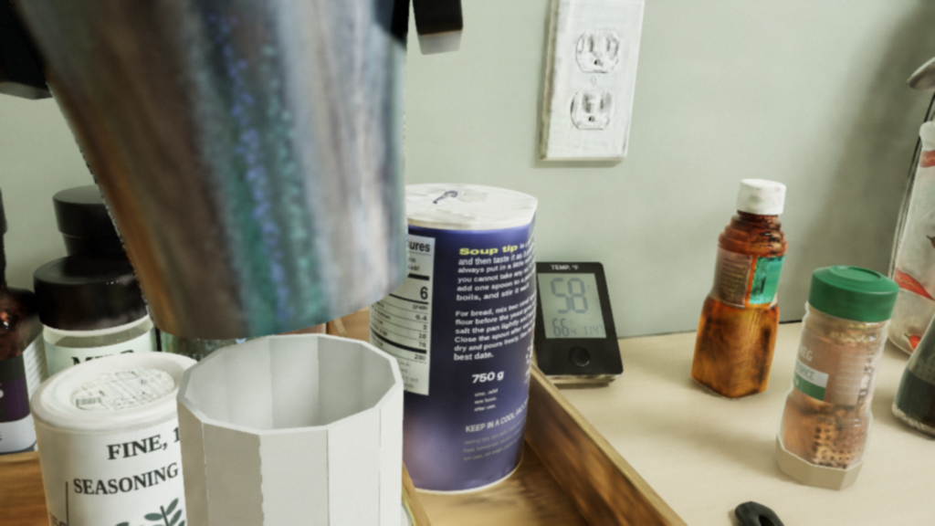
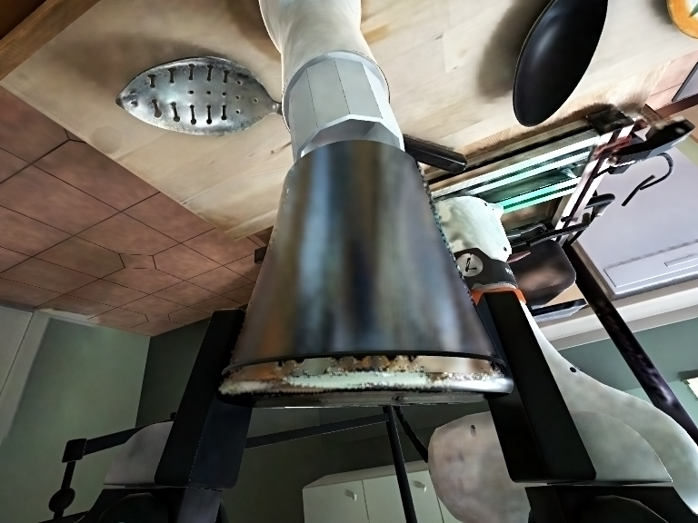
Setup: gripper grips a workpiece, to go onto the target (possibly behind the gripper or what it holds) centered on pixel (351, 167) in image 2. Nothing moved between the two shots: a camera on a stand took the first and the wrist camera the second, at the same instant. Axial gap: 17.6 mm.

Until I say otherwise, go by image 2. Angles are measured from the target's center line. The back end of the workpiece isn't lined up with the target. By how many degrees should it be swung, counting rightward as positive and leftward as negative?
+9°
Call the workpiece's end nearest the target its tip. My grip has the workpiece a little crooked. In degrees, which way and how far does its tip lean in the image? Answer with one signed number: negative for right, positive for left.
-9°
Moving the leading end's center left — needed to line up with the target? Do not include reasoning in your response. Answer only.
No
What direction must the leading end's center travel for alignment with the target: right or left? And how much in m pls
Right, 0.0015 m
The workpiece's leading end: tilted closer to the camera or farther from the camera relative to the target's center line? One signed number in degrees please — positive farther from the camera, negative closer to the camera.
0
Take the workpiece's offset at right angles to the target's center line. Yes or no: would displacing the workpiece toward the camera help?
No
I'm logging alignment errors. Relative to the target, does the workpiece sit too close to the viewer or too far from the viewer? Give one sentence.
It sits too close to the viewer.
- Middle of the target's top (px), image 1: [293, 376]
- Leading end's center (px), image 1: [284, 284]
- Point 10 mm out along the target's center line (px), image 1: [292, 328]
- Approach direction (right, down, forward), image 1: [-0.04, 0.95, 0.30]
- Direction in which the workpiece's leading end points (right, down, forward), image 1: [0.11, 0.94, 0.33]
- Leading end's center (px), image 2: [354, 198]
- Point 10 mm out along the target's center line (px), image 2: [356, 186]
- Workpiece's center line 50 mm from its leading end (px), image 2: [361, 353]
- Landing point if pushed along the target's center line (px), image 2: [346, 162]
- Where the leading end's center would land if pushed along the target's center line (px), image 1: [287, 370]
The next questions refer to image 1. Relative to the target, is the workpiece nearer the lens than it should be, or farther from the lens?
Farther
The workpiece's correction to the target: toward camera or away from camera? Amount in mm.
Toward camera, 3.0 mm.
